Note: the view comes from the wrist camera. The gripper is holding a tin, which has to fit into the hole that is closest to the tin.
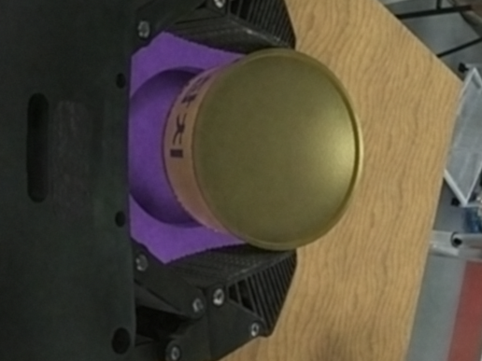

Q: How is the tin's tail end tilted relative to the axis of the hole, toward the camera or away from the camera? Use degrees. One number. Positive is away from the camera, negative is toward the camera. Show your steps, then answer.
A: If it were straight, the tin would be seen about 32° from end-on
It's seen about 26° from end-on
Its tail end leans 32 - 26 = 6° toward the camera, so its leading end points away from the camera
Answer: -6

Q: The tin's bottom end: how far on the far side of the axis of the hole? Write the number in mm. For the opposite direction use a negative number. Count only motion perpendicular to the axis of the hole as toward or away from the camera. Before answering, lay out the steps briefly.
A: Leading end at [240, 149], hole at [190, 147]
Gap along the axis ≈ 34.1 mm
Pushed straight in, it lands at [205, 148]
Its miss has a component of 15.2 px away from the camera
Scale that way ≈ 1.77 px/mm
Offset = 15.2 / 1.77 = 8.6 mm
Answer: 8.6
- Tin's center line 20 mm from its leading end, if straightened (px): [265, 149]
